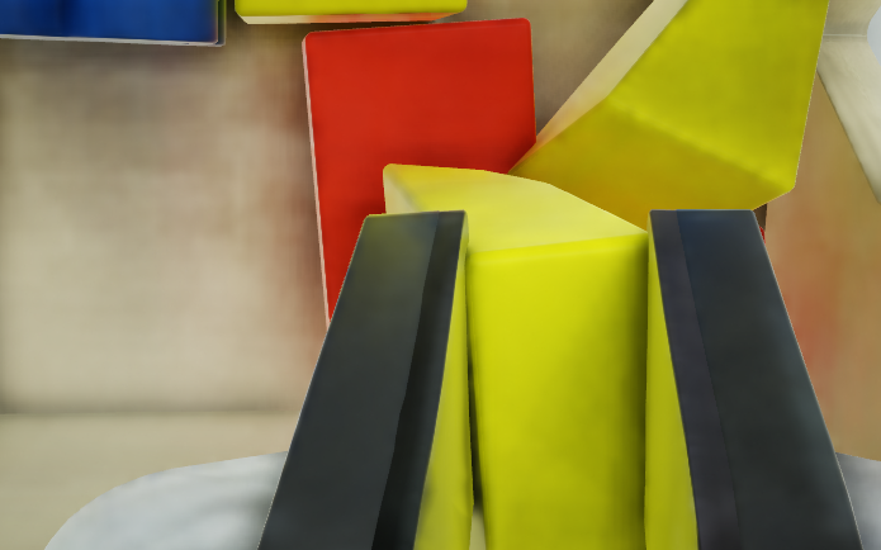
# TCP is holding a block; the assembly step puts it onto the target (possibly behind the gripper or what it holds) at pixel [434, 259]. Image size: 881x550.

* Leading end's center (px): (448, 280)
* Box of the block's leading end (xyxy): [382, 164, 511, 400]
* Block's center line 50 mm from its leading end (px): (547, 404)
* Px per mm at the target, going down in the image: 7.7
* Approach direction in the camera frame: [-0.11, -0.20, 0.97]
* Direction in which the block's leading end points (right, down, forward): [-0.13, -0.21, 0.97]
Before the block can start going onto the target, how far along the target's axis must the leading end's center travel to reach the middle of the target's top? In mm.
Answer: Unclear when looking along the axis: probably 0 to 16 mm. A look from the side would help.
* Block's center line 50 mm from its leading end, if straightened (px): (537, 399)
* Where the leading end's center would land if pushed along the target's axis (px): (436, 263)
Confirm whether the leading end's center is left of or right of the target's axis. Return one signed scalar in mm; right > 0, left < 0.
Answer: 0.2
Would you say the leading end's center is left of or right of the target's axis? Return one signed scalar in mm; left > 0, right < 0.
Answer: -0.2
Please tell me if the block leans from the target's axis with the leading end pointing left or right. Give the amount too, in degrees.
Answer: Left, 1°
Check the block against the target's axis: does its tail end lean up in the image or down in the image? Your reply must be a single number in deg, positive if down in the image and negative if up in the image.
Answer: 1
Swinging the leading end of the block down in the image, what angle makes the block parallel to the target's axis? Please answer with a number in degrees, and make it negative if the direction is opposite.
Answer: 1
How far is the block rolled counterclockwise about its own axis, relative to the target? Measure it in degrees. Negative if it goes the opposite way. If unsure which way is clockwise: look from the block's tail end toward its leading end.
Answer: 1
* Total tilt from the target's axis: 1°
